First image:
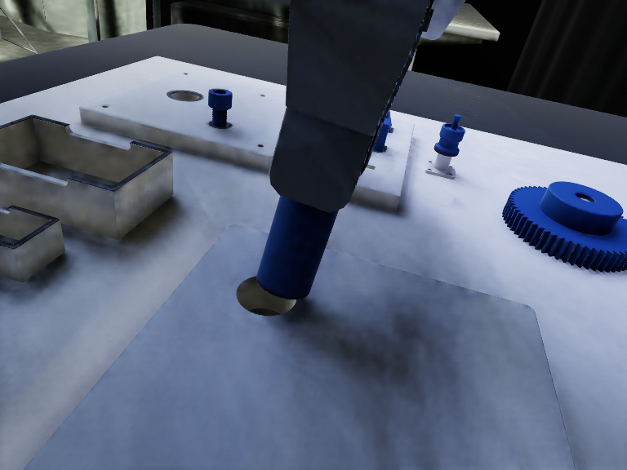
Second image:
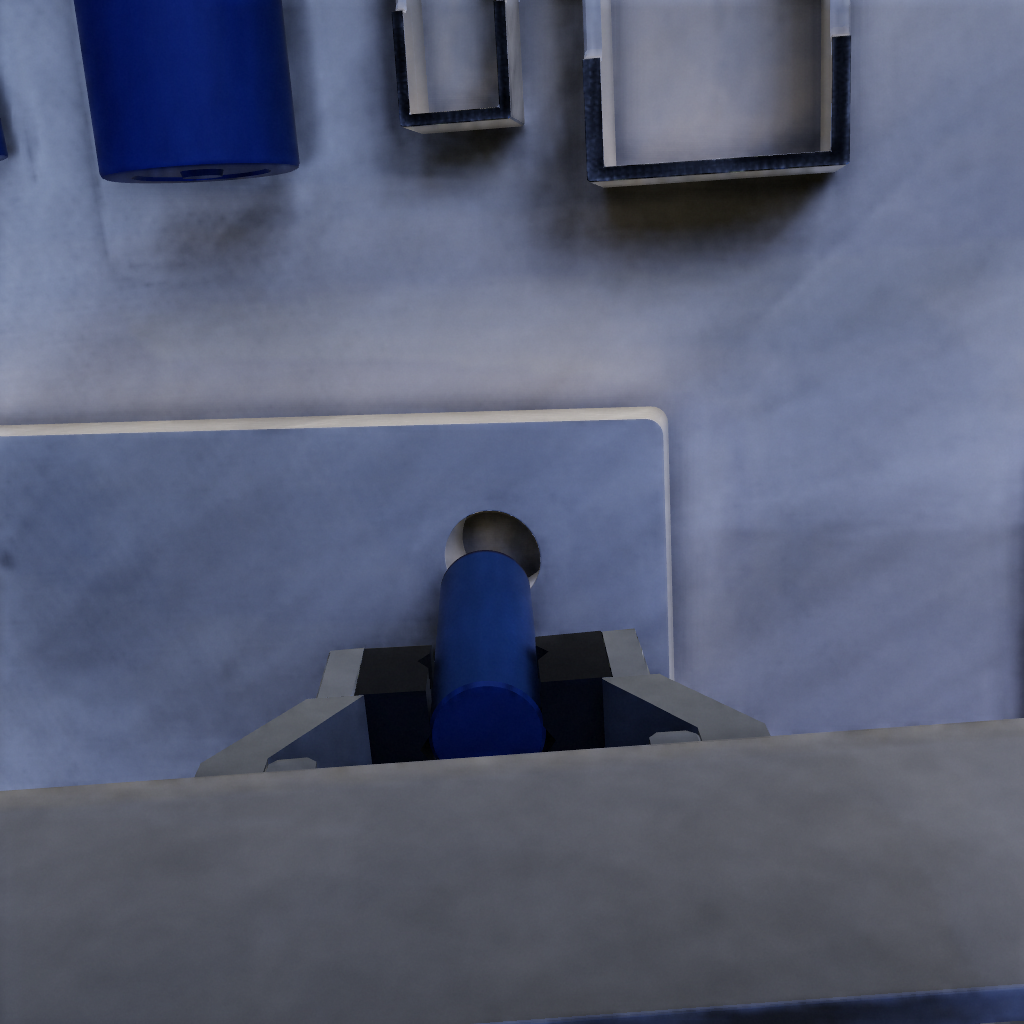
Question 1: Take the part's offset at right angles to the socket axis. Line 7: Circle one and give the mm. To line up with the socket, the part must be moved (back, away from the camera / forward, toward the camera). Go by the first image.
Back, away from the camera, 1.3 mm

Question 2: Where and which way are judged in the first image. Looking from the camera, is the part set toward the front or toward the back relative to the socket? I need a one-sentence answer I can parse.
It is set toward the front.

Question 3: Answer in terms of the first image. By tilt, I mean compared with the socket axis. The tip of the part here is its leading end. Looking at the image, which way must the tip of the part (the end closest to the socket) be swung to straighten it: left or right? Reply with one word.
right

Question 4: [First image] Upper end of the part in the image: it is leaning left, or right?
right

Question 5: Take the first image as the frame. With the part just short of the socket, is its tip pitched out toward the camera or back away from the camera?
Out toward the camera

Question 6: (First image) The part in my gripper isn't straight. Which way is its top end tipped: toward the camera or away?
Away from the camera.

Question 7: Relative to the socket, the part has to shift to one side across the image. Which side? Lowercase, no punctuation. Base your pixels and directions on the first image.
left

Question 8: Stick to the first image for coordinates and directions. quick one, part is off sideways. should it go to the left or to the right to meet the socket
to the left
